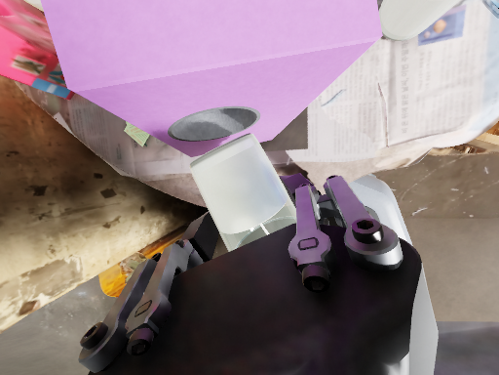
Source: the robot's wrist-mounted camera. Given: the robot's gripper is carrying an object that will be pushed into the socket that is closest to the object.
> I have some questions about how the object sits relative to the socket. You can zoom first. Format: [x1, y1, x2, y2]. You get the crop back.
[110, 80, 320, 290]
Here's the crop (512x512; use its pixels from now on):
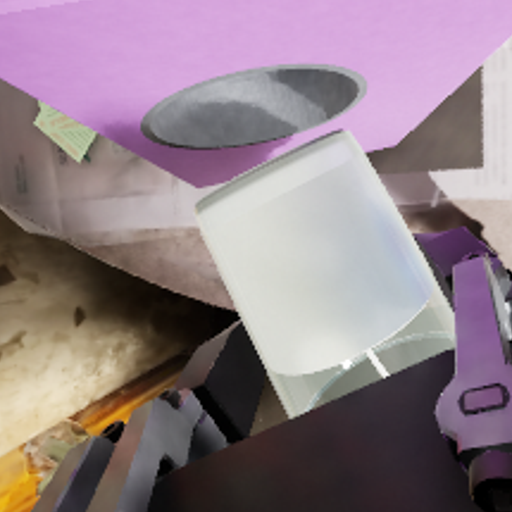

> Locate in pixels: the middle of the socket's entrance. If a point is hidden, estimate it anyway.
(259, 115)

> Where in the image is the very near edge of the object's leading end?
(270, 158)

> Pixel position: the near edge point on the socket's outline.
(250, 74)

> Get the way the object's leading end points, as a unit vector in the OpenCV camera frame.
[-0.45, -0.87, -0.21]

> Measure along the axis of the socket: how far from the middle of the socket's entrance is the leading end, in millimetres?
15 mm

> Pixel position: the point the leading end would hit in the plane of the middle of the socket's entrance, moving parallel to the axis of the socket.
(258, 119)

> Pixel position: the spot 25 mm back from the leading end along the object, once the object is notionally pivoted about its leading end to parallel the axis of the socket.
(289, 246)

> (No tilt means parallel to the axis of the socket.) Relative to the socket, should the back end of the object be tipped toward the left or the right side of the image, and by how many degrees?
Toward the left side, 14 degrees

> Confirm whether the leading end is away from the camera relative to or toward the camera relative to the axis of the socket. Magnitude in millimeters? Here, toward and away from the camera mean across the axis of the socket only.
Hard to tell from this view: somewhere between 1 mm away and 11 mm away. I'd look again from closer, or from another side.

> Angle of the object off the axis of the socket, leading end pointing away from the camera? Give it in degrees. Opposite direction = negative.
-7

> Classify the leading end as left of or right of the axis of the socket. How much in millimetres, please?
left, 1 mm
